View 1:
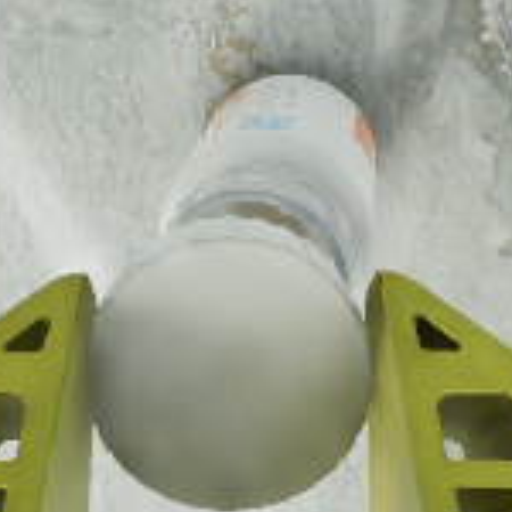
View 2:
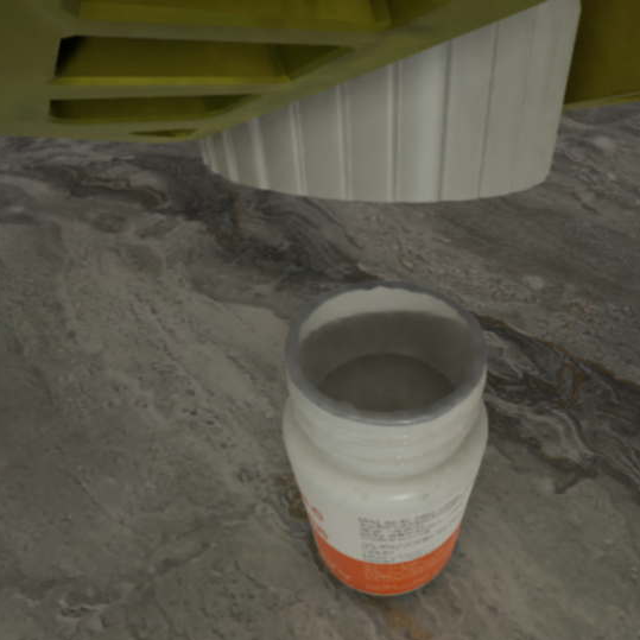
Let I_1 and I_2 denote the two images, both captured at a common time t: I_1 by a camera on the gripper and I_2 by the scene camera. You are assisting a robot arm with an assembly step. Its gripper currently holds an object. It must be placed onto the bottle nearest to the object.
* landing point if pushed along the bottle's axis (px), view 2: (381, 335)
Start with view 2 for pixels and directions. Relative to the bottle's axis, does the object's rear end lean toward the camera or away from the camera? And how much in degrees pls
away, 14°
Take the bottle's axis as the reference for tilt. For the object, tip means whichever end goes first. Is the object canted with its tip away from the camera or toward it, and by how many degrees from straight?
Tip toward the camera, 14°
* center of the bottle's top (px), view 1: (250, 282)
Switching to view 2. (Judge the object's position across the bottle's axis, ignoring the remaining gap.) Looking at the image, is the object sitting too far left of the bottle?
Yes
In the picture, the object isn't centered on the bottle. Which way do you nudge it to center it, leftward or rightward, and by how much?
Rightward, 1 mm
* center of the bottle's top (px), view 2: (387, 342)
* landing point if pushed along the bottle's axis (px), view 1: (252, 273)
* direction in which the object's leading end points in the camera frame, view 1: [0.00, -0.24, 0.97]
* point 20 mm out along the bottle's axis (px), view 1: (235, 333)
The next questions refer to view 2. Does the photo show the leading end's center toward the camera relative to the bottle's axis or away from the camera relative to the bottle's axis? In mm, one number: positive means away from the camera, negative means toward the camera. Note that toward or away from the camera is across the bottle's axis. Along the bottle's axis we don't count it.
2
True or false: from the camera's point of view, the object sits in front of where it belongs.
False
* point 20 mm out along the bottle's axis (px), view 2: (387, 232)
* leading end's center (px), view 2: (380, 158)
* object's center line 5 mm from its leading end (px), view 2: (380, 108)
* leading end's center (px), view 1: (228, 348)
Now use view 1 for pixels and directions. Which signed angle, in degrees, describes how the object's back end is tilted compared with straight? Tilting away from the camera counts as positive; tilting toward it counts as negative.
-13°
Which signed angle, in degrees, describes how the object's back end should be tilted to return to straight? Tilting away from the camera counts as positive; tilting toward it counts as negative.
+13°
